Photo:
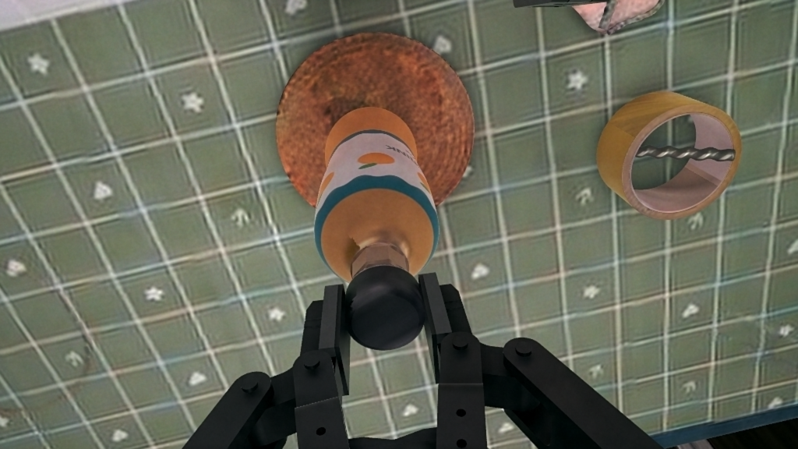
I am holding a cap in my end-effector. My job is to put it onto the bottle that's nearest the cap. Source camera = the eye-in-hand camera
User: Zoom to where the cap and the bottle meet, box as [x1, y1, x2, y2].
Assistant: [310, 210, 450, 350]
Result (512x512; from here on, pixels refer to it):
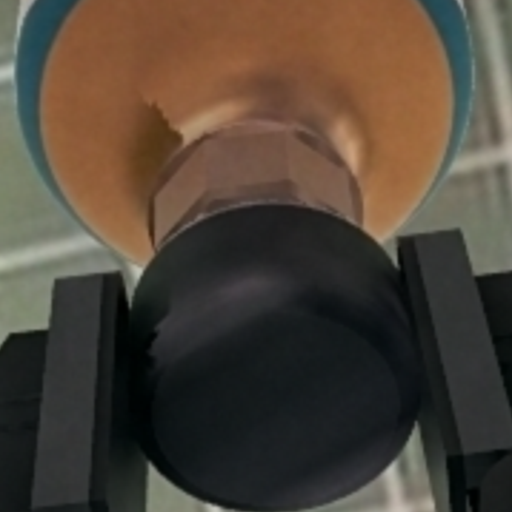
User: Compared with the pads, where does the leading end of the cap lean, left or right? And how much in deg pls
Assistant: right, 1°
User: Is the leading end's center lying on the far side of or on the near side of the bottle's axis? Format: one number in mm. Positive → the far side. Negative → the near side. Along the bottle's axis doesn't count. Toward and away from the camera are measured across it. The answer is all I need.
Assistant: -3.0
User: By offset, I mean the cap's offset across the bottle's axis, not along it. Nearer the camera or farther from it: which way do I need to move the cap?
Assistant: Farther from it.
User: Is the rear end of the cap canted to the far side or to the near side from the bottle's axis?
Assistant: far side
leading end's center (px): (268, 307)
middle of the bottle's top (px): (261, 270)
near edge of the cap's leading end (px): (259, 194)
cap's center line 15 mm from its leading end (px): (275, 396)
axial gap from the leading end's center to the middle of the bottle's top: 12.4 mm
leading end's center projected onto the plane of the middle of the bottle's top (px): (263, 247)
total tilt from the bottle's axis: 4°
